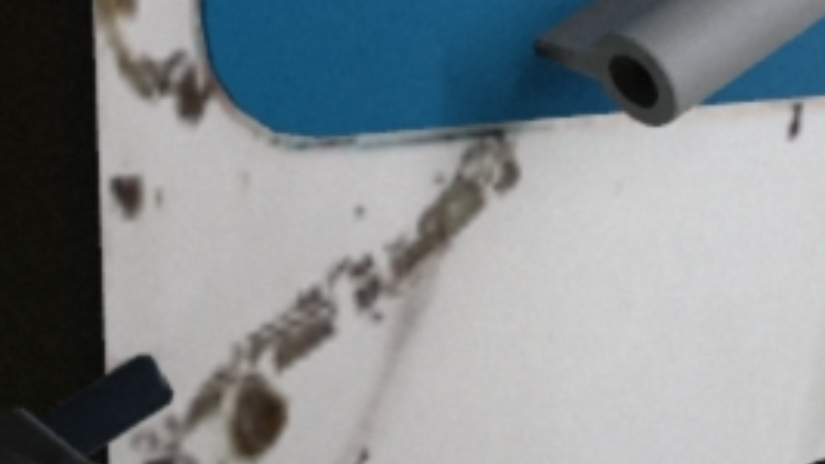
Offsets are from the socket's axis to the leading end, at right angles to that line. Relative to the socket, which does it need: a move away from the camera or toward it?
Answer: toward
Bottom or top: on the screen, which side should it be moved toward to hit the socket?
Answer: bottom
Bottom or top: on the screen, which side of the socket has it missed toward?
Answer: top
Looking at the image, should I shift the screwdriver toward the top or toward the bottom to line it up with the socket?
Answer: Shift it toward the bottom of the image.
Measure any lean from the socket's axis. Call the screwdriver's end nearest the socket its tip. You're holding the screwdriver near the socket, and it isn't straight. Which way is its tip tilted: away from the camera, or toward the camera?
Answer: toward
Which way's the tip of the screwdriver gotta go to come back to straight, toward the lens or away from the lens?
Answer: Away
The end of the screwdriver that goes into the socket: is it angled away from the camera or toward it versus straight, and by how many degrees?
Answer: Toward the camera, 12°
